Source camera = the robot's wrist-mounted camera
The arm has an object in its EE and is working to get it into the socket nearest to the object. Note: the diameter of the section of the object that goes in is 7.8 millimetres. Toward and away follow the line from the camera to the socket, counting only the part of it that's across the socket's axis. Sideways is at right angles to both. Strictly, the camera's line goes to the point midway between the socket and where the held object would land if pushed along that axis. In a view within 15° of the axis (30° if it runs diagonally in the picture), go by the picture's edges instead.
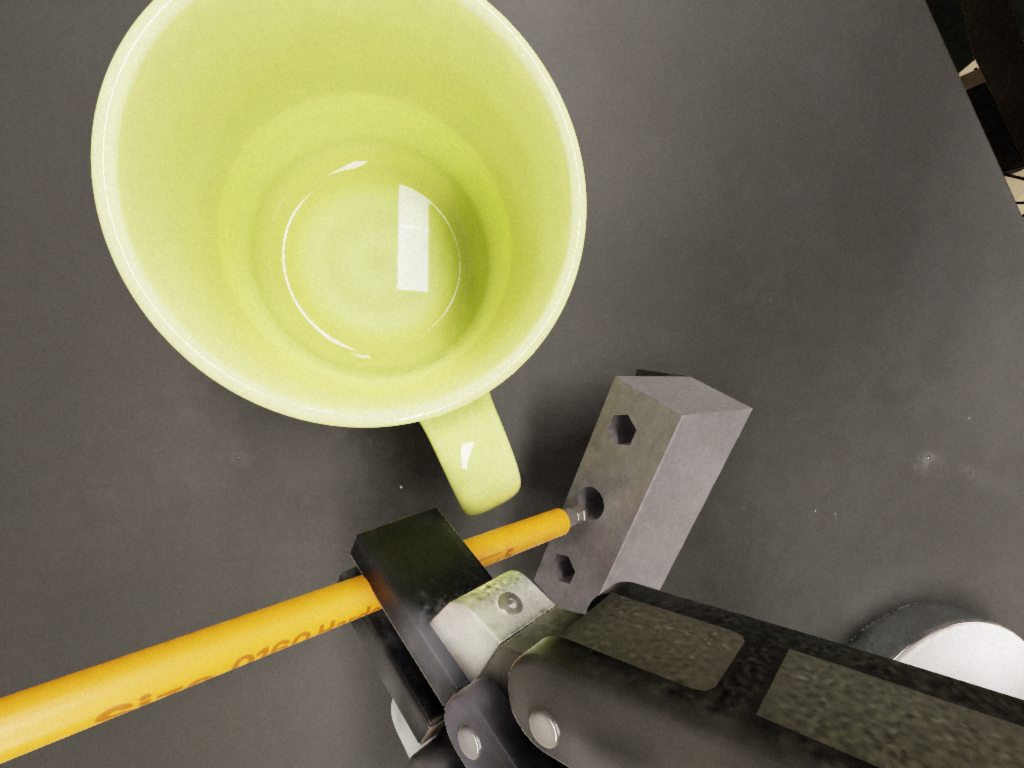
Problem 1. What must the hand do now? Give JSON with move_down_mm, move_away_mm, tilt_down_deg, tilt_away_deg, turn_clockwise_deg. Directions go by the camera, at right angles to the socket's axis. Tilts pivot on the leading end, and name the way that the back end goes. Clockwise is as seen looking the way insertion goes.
{"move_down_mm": -2.1, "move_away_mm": -3.6, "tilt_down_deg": -3, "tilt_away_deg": 1, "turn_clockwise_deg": 0}
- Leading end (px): (583, 512)
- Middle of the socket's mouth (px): (590, 503)
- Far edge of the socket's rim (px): (578, 506)
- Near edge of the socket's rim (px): (603, 499)
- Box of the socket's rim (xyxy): [578, 486, 603, 519]
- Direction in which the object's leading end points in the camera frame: [0.72, -0.05, 0.70]

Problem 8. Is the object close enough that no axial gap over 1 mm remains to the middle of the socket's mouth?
Yes
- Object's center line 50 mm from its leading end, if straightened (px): (451, 550)
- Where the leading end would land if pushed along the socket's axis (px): (584, 512)
